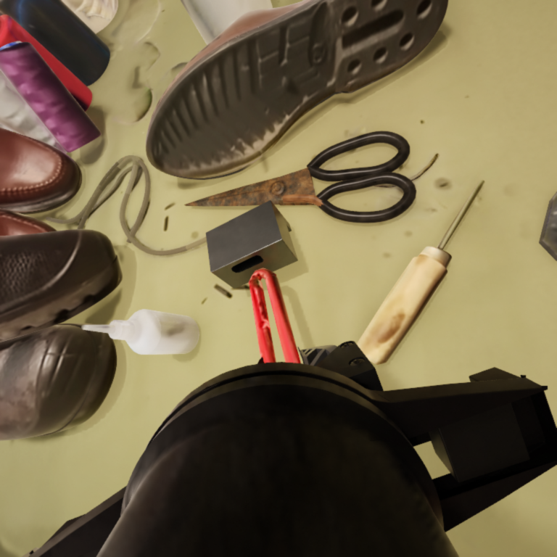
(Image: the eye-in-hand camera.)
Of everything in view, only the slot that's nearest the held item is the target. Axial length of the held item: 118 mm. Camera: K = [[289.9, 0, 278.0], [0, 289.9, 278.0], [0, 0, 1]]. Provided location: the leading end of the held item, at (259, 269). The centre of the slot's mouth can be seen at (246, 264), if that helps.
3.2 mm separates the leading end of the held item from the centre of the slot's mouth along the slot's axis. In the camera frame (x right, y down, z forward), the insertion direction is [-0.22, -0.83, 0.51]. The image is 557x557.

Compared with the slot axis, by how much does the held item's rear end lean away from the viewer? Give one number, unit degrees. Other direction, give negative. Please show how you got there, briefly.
Leading end at (259, 269)
50 mm back along its center line: (273, 334)
If it were straight, that would be at (274, 332)
The difference has a component of 1.9 px away from the viewer
At about 0.55 px/mm, that's 1.9 / 0.55 = 3.5 mm
Its rear end leans asin(3.5 / 50) = 4° that way, so its leading end points toward the viewer
=> 4
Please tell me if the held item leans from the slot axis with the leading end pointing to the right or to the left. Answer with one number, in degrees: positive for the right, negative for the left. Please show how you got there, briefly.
Leading end at (259, 269)
50 mm back along its center line: (273, 334)
If it were straight, that would be at (274, 332)
The difference has a component of 1.8 px to the left
At about 1.54 px/mm, that's 1.8 / 1.54 = 1.2 mm
Its rear end leans asin(1.2 / 50) = 1° that way, so its leading end points to the right
=> 1
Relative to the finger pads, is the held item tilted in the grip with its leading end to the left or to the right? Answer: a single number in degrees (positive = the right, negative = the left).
6
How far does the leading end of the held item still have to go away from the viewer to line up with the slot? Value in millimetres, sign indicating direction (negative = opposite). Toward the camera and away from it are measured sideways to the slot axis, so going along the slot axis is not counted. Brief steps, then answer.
Leading end at (259, 269), slot at (246, 264)
Gap along the axis ≈ 3.2 mm
Pushed straight in, it lands at (259, 266)
Its miss has a component of 4.0 px away from the viewer
Scale that way ≈ 0.77 px/mm
Offset = 4.0 / 0.77 = 5.2 mm
=> -5.2
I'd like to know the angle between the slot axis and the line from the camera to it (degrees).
55°
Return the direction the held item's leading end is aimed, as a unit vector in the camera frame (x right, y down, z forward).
[-0.20, -0.87, 0.45]
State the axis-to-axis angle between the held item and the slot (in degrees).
4°
